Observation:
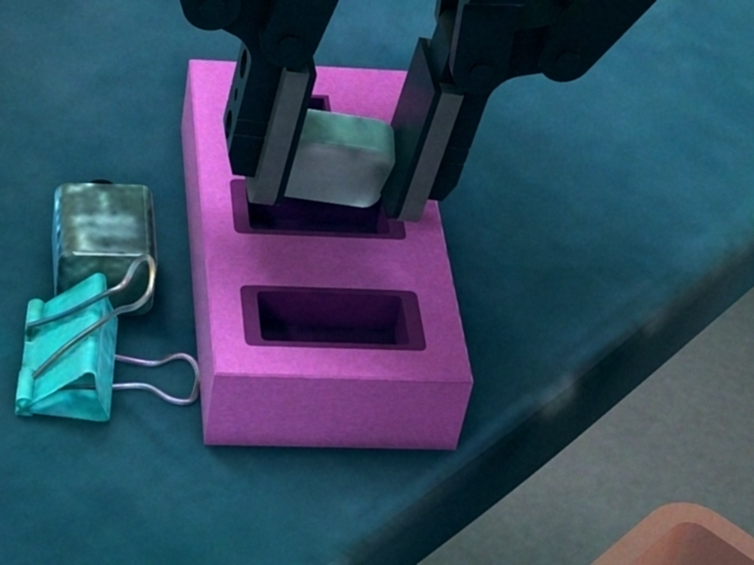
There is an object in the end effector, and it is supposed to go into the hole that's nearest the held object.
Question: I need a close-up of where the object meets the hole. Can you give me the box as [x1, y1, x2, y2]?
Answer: [210, 50, 500, 340]
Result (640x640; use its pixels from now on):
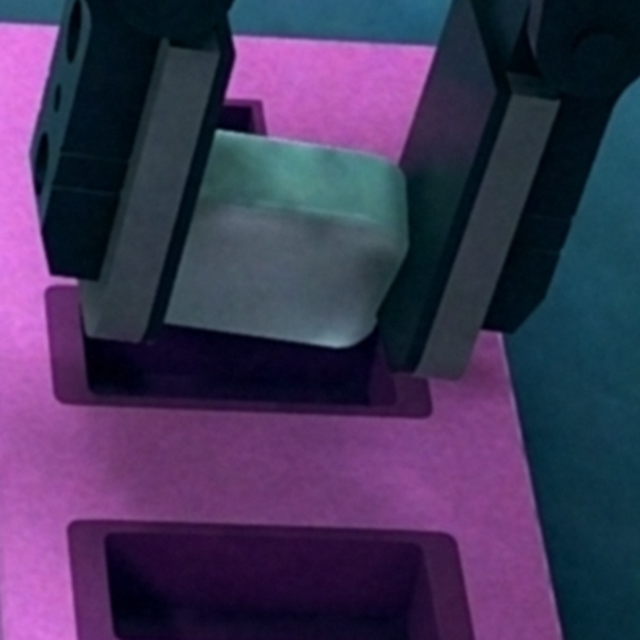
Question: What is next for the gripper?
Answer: Tilt the object's tail end 8° to the left and 11° further from the camera, pivoting on its leading end. Twist it 2° anticlockwise, as seen from its tail end. Move the object 0.44 cm nearer to the camera. Then push it straight in.
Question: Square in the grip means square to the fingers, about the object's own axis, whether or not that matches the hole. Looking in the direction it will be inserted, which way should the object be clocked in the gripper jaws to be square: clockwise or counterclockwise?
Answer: Counterclockwise
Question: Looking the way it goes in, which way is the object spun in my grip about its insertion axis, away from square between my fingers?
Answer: Clockwise
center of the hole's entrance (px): (237, 350)
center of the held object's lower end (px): (241, 297)
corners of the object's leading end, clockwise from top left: (122, 244), (357, 278), (360, 351), (122, 317)
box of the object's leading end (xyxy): [122, 244, 360, 351]
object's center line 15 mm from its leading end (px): (277, 212)
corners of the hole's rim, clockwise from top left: (78, 295), (381, 308), (398, 406), (88, 394)
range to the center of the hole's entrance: 49.5 cm
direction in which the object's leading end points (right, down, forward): [-0.27, 0.55, 0.79]
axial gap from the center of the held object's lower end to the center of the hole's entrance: 0.36 cm
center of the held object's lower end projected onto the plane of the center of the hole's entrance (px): (236, 323)
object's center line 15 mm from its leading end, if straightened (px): (261, 188)
